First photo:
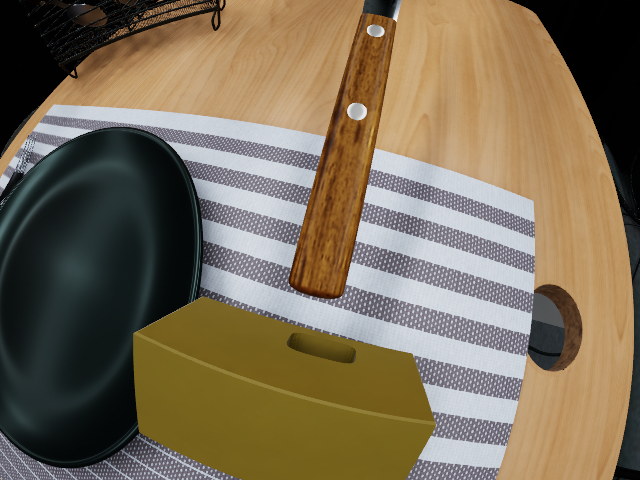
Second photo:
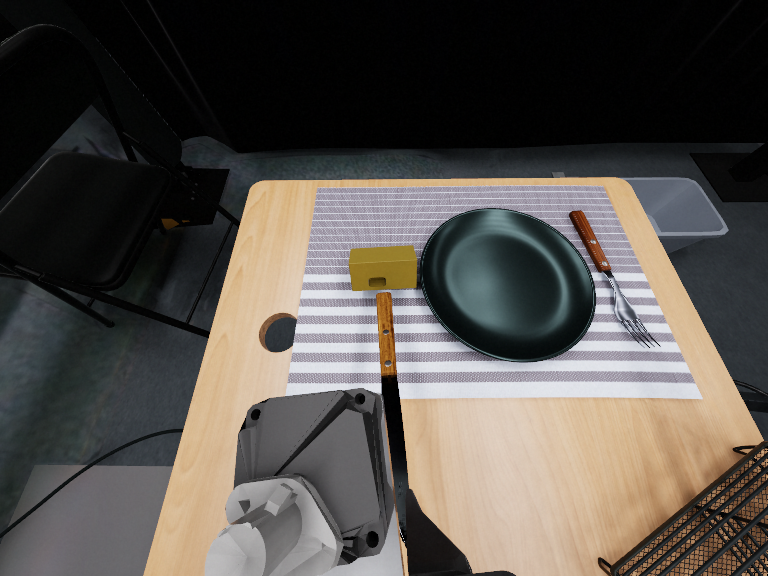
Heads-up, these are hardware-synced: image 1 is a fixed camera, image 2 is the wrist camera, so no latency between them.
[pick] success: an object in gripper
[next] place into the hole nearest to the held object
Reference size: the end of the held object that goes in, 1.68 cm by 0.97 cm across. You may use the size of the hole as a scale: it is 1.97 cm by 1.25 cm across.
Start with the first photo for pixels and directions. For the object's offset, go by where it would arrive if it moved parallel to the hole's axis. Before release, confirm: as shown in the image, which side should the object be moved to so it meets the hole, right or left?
Right
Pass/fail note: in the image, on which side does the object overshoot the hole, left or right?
Left
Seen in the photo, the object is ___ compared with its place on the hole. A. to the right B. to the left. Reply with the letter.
B
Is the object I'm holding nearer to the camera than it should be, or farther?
It's farther than it should be.
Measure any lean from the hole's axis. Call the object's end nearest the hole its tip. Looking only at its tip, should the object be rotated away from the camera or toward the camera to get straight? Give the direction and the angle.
Away from the camera, 7°
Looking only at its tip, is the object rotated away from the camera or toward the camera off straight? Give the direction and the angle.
Toward the camera, 7°
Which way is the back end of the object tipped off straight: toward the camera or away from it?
The back end is tipped away from the camera.
